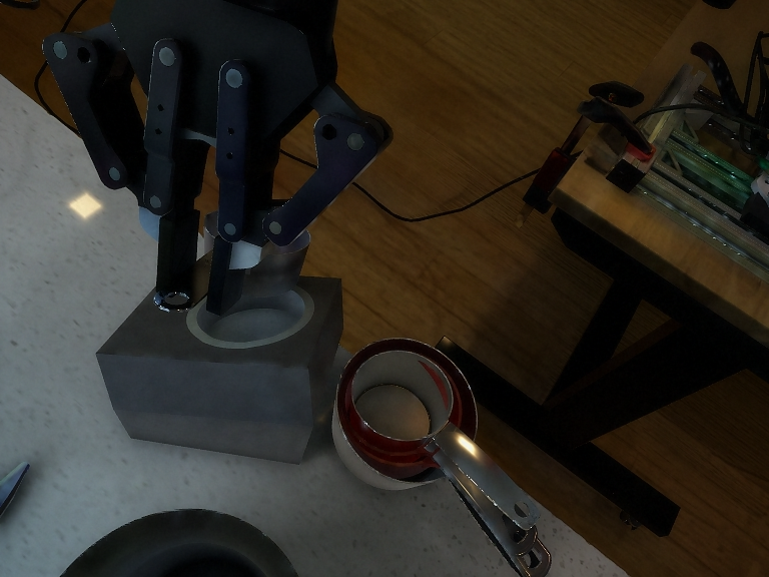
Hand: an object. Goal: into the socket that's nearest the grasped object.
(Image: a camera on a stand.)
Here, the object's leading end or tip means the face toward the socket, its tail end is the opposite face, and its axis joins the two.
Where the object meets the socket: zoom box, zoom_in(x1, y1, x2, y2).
zoom_in(150, 200, 340, 390)
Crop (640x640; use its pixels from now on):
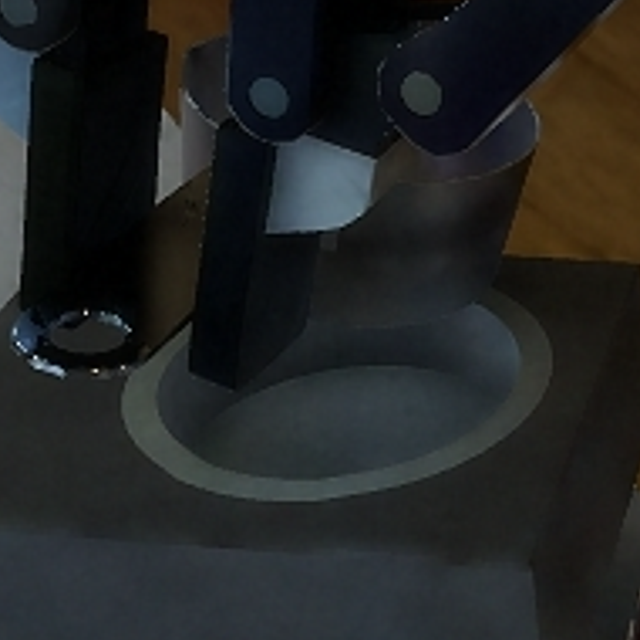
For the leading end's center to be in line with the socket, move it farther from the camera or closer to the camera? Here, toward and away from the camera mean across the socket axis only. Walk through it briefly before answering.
Leading end at (342, 247), socket at (340, 373)
Gap along the axis ≈ 7.9 mm
Pushed straight in, it lands at (347, 288)
Its miss has a component of 83.2 px farther from the camera
Scale that way ≈ 3.2 px/mm
Offset = 83.2 / 3.2 = 26.0 mm
Answer: closer
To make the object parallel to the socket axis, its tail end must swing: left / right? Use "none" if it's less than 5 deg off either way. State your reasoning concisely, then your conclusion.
Leading end at (342, 247)
10 mm back along its center line: (350, 194)
If it were straight, that would be at (335, 193)
The difference has a component of 15.0 px right
At about 6.3 px/mm, that's 15.0 / 6.3 = 2.4 mm
Its tail end leans asin(2.4 / 10) = 14° that way, so its leading end points left
Answer: left
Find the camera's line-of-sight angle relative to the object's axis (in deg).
61
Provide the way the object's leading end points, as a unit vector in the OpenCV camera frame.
[-0.24, 0.85, 0.47]
